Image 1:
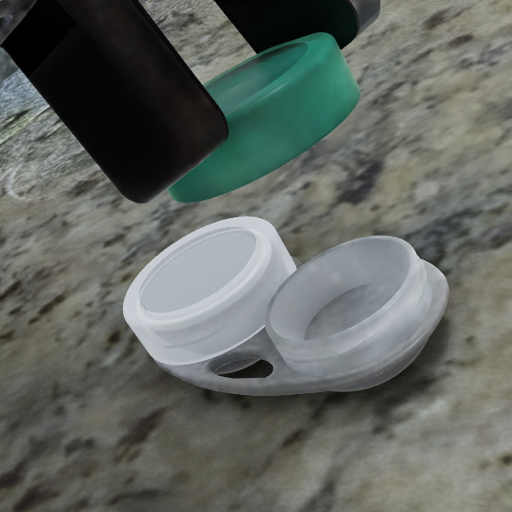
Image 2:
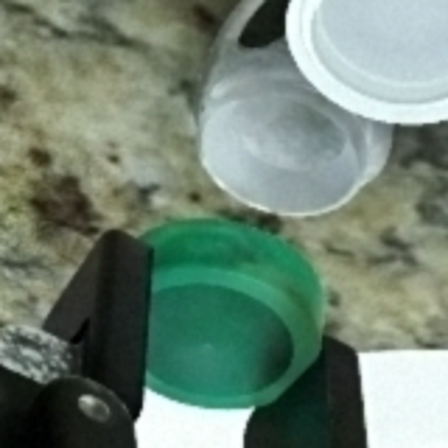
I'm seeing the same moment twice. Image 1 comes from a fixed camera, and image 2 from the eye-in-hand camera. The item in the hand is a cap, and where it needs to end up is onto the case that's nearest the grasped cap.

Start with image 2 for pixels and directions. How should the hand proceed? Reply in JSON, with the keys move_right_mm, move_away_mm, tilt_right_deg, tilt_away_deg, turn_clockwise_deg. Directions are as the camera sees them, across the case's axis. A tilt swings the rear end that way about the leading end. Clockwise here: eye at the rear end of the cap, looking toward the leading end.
{"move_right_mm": 2.0, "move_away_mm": -2.2, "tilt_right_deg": -7, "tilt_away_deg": 5, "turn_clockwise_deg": 0}
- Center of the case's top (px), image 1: (338, 287)
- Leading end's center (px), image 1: (265, 144)
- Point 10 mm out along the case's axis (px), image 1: (310, 237)
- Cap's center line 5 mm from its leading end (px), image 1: (248, 112)
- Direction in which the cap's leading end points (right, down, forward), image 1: [0.45, 0.76, 0.46]
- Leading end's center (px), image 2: (217, 295)
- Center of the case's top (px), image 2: (278, 156)
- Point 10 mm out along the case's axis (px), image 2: (263, 202)
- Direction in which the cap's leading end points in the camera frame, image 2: [0.17, -0.67, 0.72]
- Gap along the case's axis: 27.7 mm
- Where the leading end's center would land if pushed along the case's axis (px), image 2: (263, 161)
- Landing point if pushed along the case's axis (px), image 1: (347, 293)
